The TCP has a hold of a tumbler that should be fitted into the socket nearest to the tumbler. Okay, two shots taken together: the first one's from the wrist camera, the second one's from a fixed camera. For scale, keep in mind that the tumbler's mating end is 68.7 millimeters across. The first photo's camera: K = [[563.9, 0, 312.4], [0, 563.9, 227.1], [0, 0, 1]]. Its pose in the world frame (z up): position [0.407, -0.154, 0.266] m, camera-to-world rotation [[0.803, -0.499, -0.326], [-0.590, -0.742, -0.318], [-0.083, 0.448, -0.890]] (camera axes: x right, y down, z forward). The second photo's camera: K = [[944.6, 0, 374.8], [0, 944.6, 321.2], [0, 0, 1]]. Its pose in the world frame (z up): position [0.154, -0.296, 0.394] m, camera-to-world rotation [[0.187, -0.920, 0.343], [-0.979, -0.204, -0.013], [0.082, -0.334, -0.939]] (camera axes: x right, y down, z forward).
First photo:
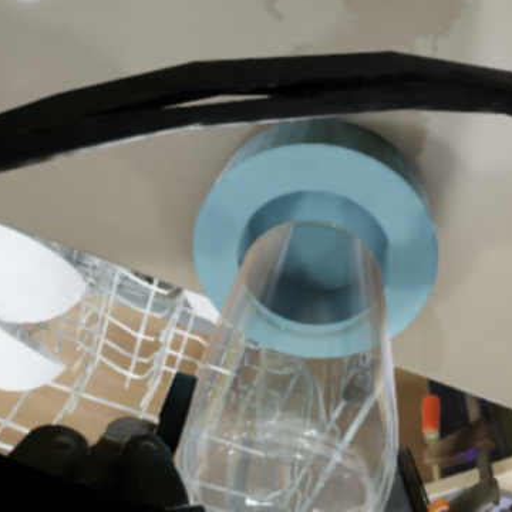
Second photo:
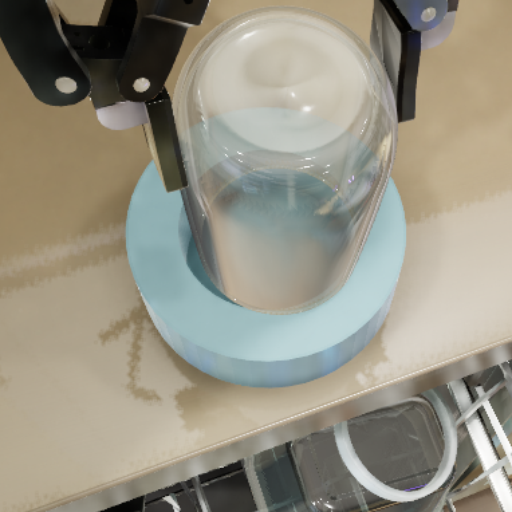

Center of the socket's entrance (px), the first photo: (313, 261)
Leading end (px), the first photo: (311, 280)
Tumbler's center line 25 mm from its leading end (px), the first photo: (306, 314)
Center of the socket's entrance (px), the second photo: (267, 227)
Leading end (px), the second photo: (279, 238)
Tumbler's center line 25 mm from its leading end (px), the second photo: (280, 213)
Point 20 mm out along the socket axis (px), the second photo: (266, 205)
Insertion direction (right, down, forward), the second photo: [-0.08, 0.33, 0.94]
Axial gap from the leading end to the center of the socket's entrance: 0.0036 m
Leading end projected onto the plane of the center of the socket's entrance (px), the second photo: (279, 242)
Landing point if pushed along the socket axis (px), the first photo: (312, 276)
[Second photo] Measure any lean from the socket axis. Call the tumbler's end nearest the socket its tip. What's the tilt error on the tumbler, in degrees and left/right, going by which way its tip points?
2° left
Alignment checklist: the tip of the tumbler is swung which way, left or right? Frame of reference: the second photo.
left
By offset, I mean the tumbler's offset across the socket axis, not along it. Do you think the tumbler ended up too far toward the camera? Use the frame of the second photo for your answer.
Yes
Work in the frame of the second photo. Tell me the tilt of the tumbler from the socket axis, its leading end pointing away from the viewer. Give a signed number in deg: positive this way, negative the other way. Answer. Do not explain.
+2
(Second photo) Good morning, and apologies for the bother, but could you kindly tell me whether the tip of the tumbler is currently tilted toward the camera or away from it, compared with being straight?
Away
